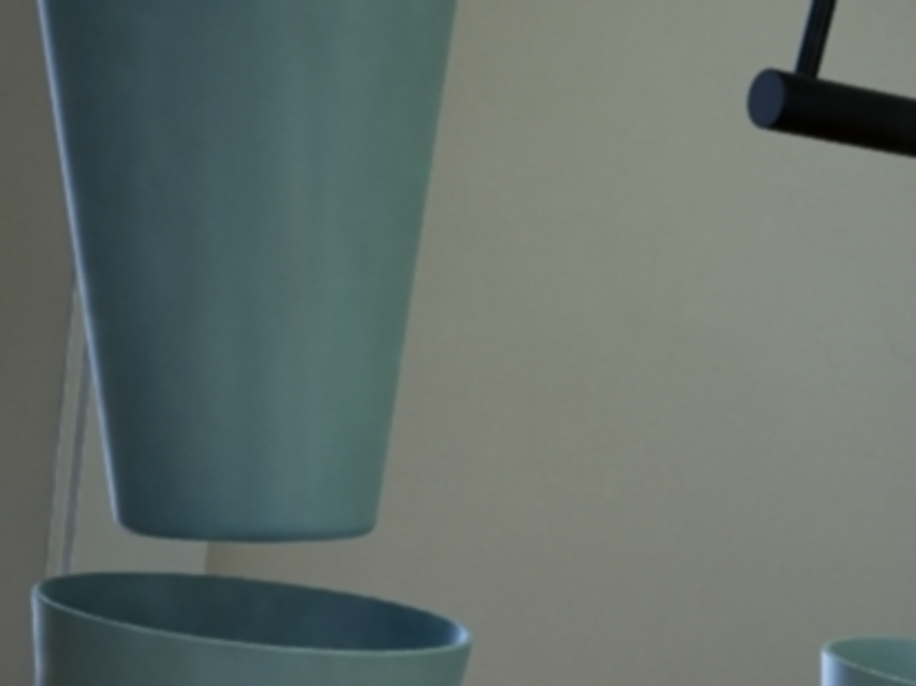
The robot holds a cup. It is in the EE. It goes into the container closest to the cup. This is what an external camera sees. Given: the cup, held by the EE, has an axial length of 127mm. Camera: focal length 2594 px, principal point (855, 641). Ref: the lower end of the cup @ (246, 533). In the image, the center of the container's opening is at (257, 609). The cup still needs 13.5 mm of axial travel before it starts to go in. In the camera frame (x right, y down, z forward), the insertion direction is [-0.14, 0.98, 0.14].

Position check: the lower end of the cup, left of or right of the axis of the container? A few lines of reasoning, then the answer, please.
Bottom at (246, 533), container at (257, 609)
Gap along the axis ≈ 13.5 mm
Pushed straight in, it lands at (239, 596)
Its miss has a component of 19.3 px left
Scale that way ≈ 4.98 px/mm
Offset = 19.3 / 4.98 = 3.9 mm
Final answer: Left
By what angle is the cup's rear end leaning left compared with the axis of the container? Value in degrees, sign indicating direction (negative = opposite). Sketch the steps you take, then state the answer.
Bottom at (246, 533)
50 mm back along its center line: (248, 291)
If it were straight, that would be at (273, 293)
The difference has a component of 25.5 px left
At about 5.0 px/mm, that's 25.5 / 5.0 = 5.1 mm
Its rear end leans asin(5.1 / 50) = 6° that way, so its bottom points right
Final answer: +6
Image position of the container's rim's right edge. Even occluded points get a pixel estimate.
(466, 632)
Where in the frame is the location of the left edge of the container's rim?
(41, 586)
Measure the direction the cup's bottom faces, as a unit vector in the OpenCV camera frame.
[-0.03, 0.99, 0.12]
